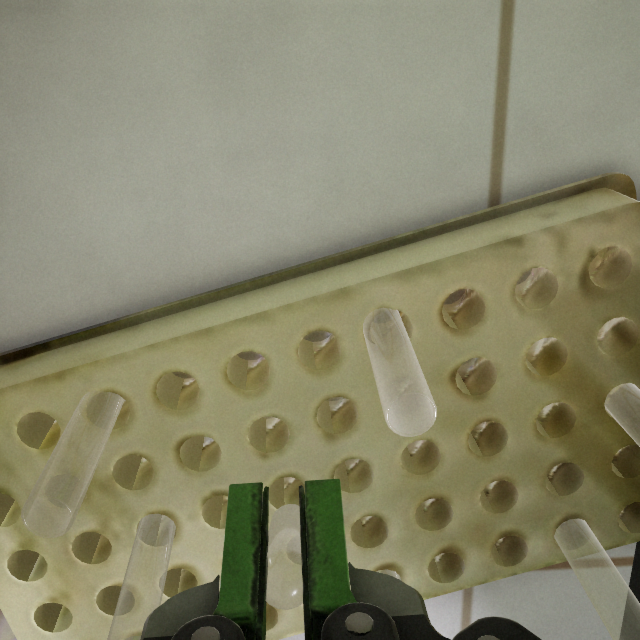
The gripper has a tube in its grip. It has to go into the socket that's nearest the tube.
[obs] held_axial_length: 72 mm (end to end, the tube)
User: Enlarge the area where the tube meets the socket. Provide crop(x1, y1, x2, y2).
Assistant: crop(160, 350, 450, 640)
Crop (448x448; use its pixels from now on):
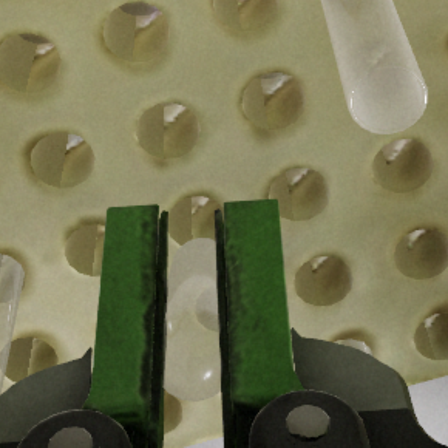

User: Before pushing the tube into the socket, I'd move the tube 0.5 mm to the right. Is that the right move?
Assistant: No. That move goes the wrong way. Tilt the tube's back end 28° further from the camera, pivoting on its leading end. Shift the tube 0.5 mm to the left. Then push it straight in.

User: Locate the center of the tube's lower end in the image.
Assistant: (201, 268)

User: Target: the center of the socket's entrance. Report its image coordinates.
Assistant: (197, 222)

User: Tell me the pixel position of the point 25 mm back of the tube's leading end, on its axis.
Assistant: (199, 293)

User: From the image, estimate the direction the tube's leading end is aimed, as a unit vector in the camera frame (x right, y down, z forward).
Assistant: [-0.03, 0.12, 0.99]

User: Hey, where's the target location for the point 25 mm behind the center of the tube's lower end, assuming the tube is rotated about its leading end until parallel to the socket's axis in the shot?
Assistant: (205, 363)

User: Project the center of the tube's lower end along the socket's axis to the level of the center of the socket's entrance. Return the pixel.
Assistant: (200, 222)

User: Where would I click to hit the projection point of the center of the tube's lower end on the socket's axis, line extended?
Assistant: (199, 268)
